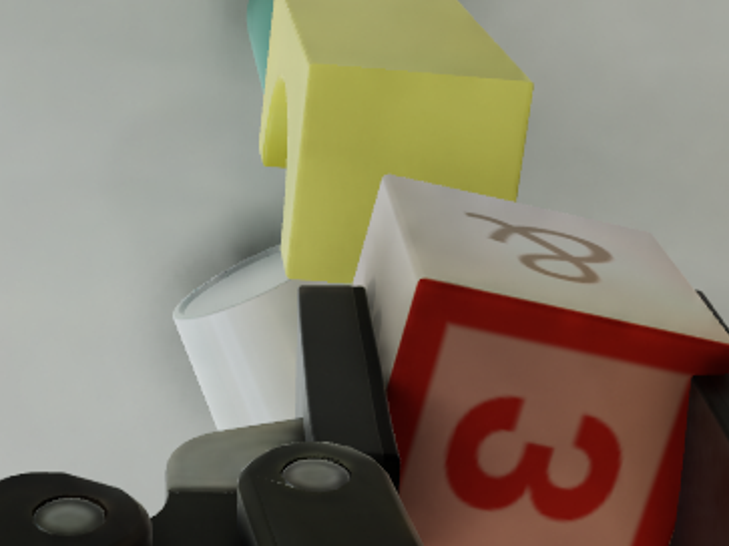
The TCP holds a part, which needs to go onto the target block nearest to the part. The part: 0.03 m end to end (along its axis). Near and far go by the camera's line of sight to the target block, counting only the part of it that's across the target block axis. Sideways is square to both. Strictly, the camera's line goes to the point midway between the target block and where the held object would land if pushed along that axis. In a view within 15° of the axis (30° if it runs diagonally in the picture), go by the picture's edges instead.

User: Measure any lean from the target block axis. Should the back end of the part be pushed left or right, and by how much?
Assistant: Right, 2°

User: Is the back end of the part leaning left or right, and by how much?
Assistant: Left, 2°

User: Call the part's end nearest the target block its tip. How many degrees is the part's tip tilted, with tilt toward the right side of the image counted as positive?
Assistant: 2°

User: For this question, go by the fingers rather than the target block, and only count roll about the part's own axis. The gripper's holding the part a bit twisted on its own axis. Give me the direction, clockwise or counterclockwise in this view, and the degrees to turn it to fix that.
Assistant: Counterclockwise, 13°

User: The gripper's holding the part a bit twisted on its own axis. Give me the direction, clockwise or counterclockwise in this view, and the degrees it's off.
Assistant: Clockwise, 13°

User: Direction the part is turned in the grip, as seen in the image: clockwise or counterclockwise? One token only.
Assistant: clockwise

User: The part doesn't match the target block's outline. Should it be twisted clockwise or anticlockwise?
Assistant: anticlockwise

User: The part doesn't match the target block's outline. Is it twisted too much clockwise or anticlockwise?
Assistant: clockwise

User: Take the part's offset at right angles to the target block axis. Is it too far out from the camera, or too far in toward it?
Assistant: Too far out from the camera, 7 mm.
